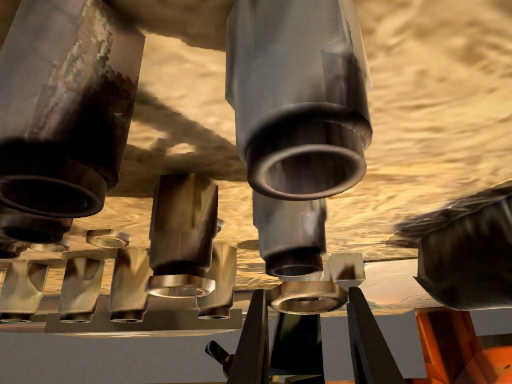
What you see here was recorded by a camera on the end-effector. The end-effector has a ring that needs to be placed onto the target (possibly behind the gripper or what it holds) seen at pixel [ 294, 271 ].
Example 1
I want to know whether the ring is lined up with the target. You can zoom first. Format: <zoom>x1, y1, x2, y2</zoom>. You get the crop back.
<zoom>230, 210, 380, 360</zoom>
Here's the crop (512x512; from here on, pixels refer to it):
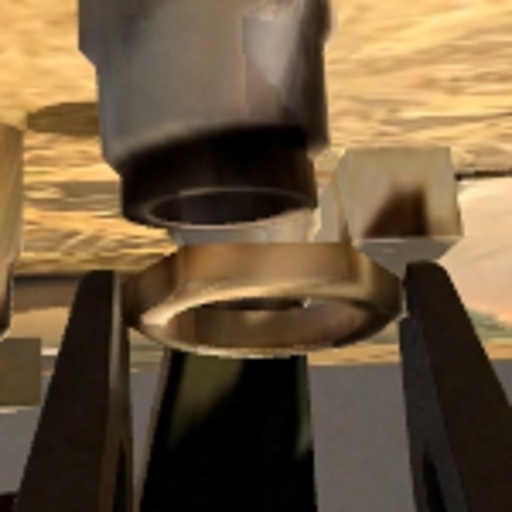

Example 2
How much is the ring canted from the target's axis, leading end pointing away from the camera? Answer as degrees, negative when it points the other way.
7

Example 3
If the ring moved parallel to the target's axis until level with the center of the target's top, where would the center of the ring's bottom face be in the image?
[252, 198]

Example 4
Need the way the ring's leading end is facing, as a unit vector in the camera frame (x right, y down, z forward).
[0.01, -0.84, 0.55]

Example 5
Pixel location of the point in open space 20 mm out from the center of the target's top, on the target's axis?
[232, 409]

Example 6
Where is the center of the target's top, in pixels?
[219, 210]

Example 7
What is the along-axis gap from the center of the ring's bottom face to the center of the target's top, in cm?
0.9 cm
